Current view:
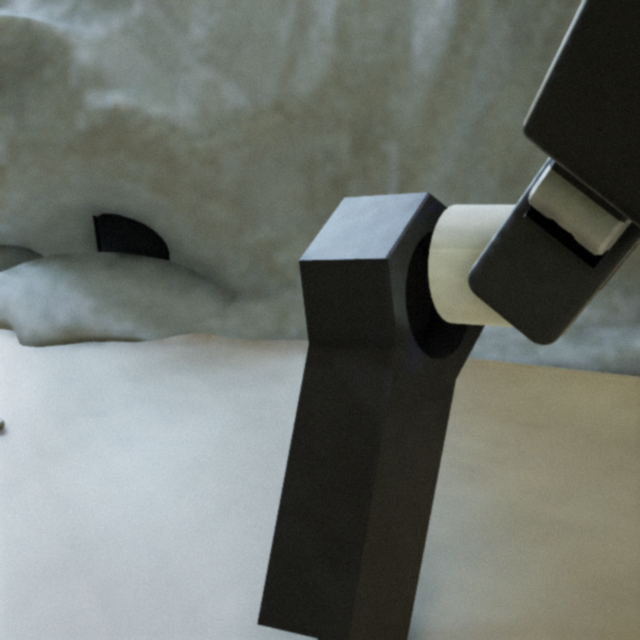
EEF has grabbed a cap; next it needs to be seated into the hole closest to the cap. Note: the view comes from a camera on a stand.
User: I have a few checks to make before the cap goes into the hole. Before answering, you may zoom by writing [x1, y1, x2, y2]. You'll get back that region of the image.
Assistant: [290, 80, 600, 390]
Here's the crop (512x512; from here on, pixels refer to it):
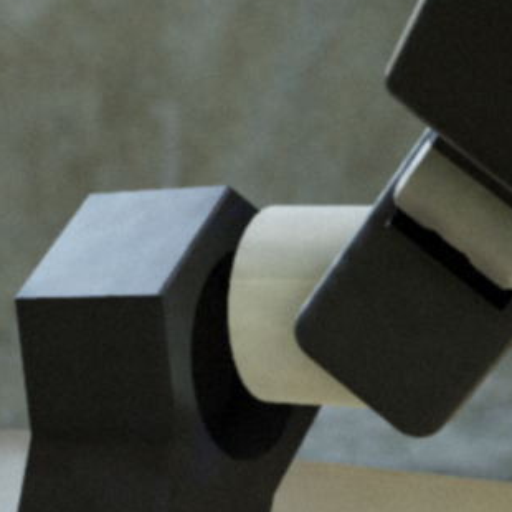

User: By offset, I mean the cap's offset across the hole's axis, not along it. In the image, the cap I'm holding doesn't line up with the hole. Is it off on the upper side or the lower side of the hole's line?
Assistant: upper

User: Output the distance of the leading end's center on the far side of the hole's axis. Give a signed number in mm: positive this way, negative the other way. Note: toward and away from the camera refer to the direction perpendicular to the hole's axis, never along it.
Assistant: -6.2

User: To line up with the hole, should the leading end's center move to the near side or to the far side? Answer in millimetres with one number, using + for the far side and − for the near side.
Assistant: 6.2

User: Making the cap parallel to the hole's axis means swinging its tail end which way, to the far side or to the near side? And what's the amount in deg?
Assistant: 4 deg to the near side

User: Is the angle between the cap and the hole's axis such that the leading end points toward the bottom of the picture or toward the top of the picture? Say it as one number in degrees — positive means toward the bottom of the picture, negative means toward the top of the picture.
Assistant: -3

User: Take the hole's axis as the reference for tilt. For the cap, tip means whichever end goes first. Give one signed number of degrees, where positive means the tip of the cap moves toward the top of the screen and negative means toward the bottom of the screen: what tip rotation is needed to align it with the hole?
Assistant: -3

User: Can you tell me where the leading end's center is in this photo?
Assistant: (273, 304)

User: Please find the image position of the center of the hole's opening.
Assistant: (248, 353)

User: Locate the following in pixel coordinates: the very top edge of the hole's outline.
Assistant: (247, 245)

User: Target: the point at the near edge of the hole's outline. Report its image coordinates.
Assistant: (190, 355)

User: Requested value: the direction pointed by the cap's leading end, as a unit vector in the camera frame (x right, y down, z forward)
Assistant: [-0.84, -0.06, 0.54]

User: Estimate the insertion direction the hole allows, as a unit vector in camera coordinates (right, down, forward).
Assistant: [-0.80, -0.01, 0.60]

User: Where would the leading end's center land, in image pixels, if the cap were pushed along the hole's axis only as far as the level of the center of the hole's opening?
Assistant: (224, 304)
